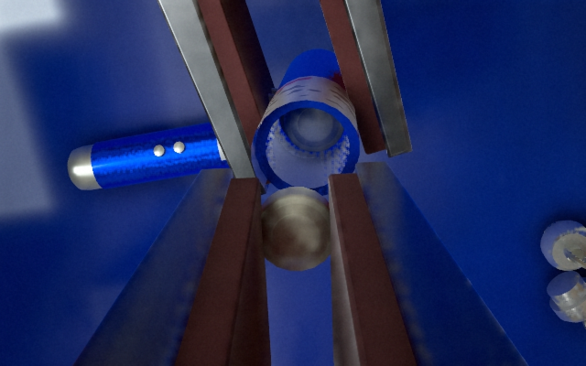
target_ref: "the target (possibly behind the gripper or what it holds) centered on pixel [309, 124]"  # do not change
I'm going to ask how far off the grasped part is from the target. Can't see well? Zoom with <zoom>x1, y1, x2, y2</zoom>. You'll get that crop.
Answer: <zoom>130, 80, 410, 360</zoom>
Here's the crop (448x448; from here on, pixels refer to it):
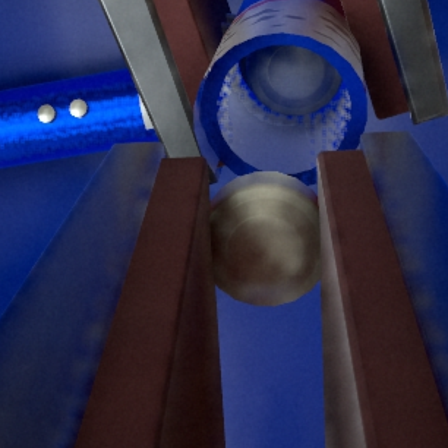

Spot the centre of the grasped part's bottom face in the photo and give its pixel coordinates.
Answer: (266, 230)

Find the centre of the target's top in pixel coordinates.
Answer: (287, 71)

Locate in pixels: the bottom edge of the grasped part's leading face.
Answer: (265, 289)

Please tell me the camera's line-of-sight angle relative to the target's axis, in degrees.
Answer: 13.0°

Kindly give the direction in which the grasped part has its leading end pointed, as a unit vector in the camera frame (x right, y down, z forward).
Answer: [0.01, -0.31, 0.95]

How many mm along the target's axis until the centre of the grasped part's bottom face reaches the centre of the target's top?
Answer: Unclear from nearly end-on: about 23 to 34 mm. A look from the side would settle it.

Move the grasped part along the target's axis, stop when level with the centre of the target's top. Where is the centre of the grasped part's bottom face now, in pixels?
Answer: (286, 135)

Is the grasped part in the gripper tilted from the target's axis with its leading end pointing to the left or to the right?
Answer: left

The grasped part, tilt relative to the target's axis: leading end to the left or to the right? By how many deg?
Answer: left, 4.0°

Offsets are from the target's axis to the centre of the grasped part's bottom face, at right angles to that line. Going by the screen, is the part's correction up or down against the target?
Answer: The correction is up on the screen.

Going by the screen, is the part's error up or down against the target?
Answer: The error is down on the screen.

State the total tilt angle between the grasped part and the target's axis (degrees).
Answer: 4.1°
